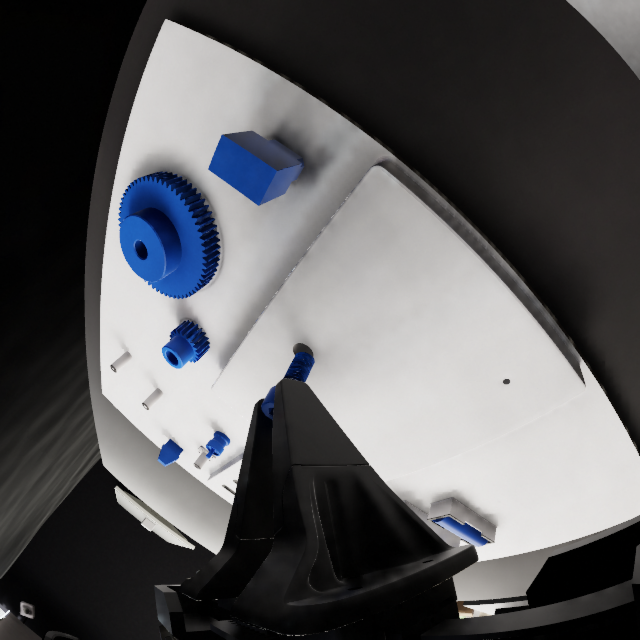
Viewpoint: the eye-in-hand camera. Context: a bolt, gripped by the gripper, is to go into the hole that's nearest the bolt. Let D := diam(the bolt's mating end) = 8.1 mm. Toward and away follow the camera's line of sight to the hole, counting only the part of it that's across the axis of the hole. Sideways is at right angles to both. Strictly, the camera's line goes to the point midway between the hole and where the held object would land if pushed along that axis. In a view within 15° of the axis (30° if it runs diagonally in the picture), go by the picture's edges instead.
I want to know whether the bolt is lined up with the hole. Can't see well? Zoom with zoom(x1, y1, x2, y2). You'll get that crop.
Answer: zoom(260, 320, 360, 420)
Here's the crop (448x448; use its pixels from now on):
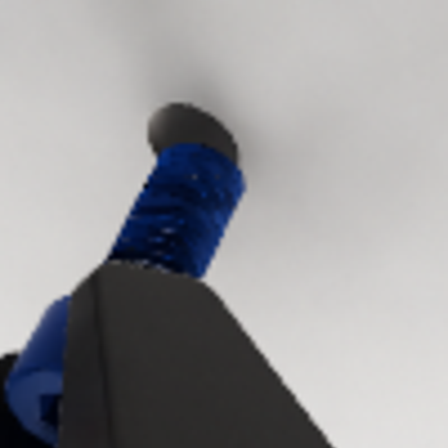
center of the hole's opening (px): (191, 145)
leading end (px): (201, 173)
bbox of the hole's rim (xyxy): [146, 105, 237, 184]
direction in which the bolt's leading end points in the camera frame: [0.31, -0.60, 0.74]
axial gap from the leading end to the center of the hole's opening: 2 mm
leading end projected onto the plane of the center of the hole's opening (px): (211, 159)
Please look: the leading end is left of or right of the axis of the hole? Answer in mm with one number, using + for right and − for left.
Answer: +2
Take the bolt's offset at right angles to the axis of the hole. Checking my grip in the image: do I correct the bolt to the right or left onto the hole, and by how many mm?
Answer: Left, 2 mm
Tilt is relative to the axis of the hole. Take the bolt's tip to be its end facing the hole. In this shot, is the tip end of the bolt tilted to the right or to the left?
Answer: It's tilted to the left.
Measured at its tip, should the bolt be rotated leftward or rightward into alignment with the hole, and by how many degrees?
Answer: Rightward, 6°
